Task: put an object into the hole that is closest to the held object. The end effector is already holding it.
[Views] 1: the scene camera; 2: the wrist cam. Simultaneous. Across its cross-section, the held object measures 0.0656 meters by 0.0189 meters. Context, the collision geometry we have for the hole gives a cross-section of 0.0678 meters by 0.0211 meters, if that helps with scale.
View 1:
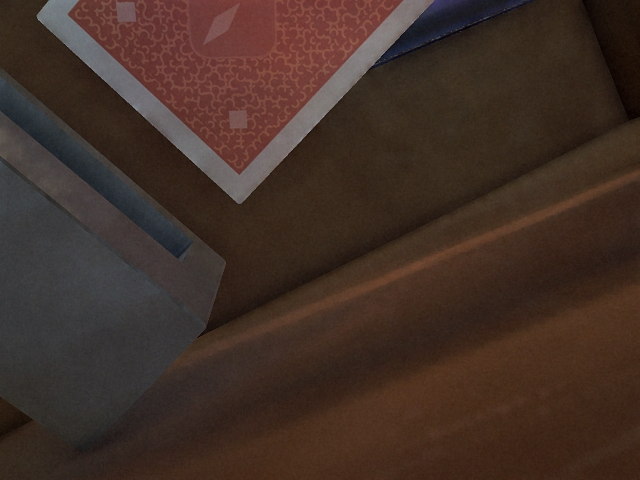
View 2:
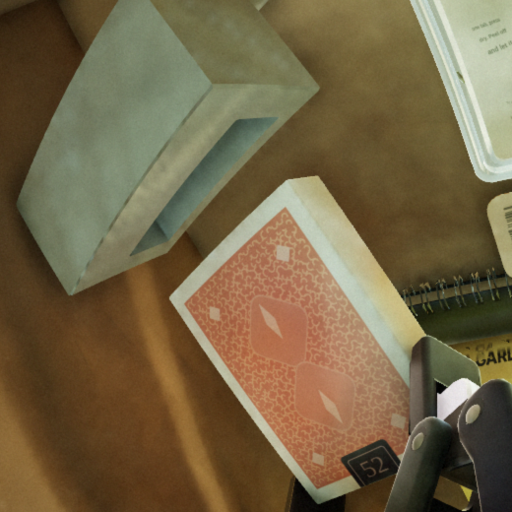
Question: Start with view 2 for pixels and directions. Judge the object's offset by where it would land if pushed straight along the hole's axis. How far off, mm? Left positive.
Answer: -1.6 mm

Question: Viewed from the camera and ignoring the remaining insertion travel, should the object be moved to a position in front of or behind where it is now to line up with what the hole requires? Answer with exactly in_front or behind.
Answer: in_front

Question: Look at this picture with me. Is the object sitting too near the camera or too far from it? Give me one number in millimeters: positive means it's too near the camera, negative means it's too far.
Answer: -6.7 mm
